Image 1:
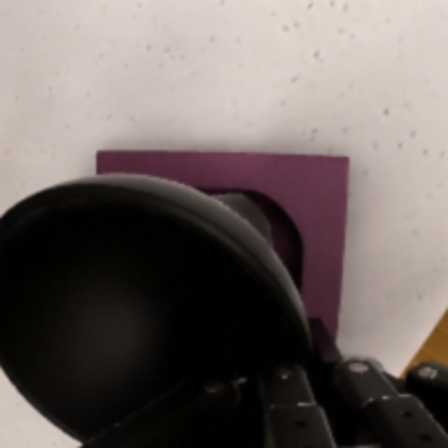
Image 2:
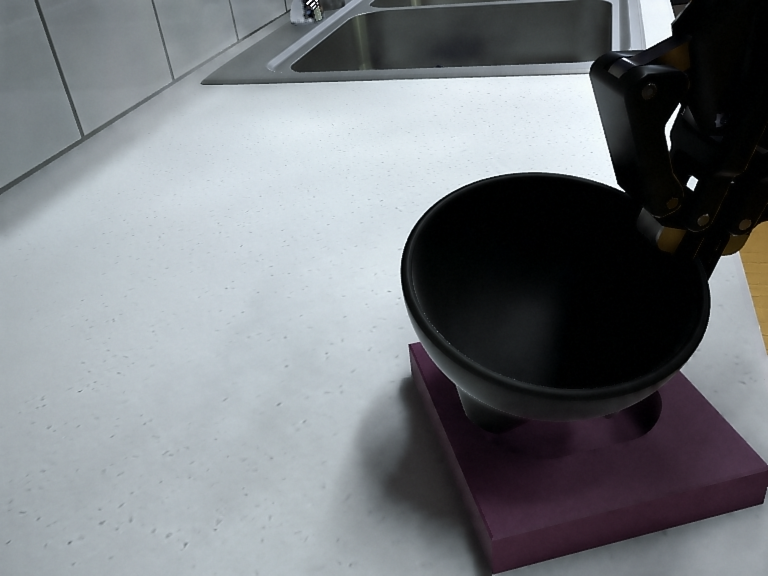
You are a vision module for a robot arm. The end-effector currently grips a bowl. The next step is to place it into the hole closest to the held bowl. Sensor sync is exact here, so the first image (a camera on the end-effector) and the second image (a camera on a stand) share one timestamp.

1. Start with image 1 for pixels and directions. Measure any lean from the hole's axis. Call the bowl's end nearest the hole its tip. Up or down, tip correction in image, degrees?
Down 18°

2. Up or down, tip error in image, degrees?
Up 18°

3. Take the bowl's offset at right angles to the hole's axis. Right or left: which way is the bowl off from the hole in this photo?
It's off to the left.

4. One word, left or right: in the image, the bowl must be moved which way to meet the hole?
right

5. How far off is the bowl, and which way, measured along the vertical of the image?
8.9 mm toward the top

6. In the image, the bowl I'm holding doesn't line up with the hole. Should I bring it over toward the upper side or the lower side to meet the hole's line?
lower
